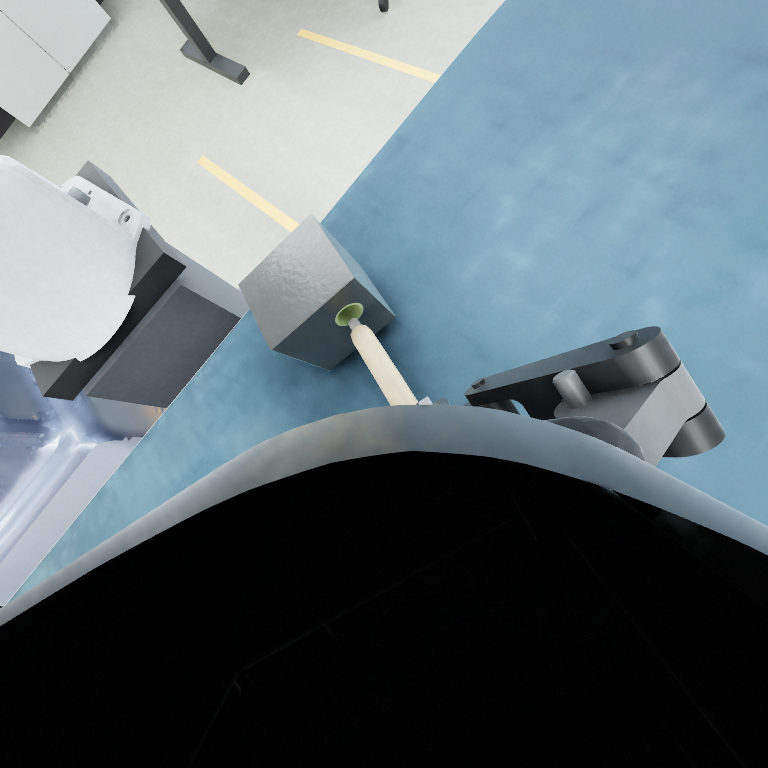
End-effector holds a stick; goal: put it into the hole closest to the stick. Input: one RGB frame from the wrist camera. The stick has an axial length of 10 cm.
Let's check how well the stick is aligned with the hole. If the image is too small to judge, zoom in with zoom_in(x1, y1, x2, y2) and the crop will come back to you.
zoom_in(310, 280, 440, 410)
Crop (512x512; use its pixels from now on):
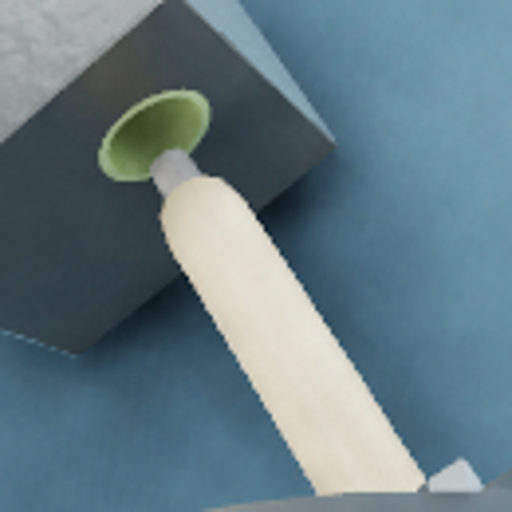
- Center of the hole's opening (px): [155, 137]
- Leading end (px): [165, 158]
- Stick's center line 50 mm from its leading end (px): [342, 442]
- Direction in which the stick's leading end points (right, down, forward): [-0.50, -0.81, 0.31]
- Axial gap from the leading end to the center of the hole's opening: 2.7 mm
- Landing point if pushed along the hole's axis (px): [157, 145]
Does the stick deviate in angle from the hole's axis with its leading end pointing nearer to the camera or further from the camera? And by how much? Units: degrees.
Nearer, 3 degrees
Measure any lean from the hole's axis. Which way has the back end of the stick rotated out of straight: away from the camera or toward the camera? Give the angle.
Away from the camera, 3°
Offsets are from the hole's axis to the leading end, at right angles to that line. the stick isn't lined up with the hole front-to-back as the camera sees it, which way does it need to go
forward, toward the camera
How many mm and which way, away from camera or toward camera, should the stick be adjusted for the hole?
1.9 mm toward the camera.
